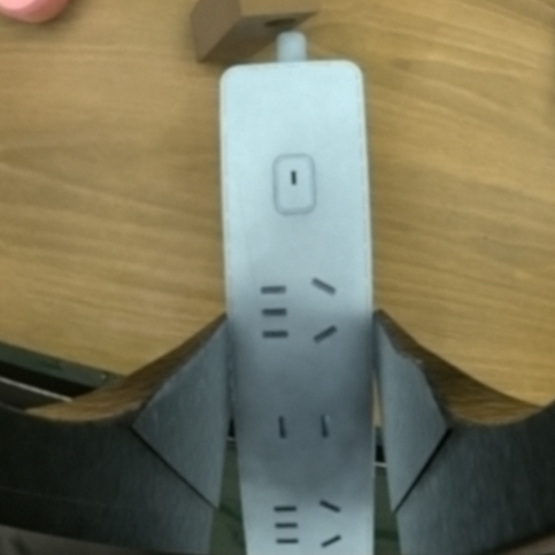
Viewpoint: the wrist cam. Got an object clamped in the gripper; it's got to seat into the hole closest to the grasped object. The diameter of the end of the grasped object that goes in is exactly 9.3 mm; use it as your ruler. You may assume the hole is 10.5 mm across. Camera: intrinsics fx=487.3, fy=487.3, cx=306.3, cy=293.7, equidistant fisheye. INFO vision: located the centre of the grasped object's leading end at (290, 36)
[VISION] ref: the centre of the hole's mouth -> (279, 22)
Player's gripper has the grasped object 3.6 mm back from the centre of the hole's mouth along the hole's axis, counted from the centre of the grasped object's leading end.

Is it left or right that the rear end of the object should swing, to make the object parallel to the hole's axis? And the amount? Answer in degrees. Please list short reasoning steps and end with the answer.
Leading end at (290, 36)
50 mm back along its center line: (296, 183)
If it were straight, that would be at (313, 182)
The difference has a component of 16.9 px left
At about 3.09 px/mm, that's 16.9 / 3.09 = 5.5 mm
Its rear end leans asin(5.5 / 50) = 6° that way, so its leading end points right
Answer: right, 6 degrees
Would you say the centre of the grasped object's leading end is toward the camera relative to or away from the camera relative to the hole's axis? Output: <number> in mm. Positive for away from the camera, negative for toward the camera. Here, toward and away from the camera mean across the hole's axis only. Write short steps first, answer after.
Leading end at (290, 36), hole at (279, 22)
Gap along the axis ≈ 3.6 mm
Pushed straight in, it lands at (289, 26)
Its miss has a component of 5.8 px away from the camera
Scale that way ≈ 0.64 px/mm
Offset = 5.8 / 0.64 = 9.1 mm
Answer: 9.1
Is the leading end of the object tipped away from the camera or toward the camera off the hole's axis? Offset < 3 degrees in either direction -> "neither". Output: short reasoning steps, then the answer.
If it were straight, the object would be seen about 79° from end-on
It's seen about 65° from end-on
Its rear end leans 79 - 65 = 14° toward the camera, so its leading end points away from the camera
Answer: away
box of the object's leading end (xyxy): [276, 30, 305, 42]
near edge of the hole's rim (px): (279, 18)
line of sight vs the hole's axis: 77 degrees
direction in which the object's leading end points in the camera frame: [-0.04, -1.00, -0.09]
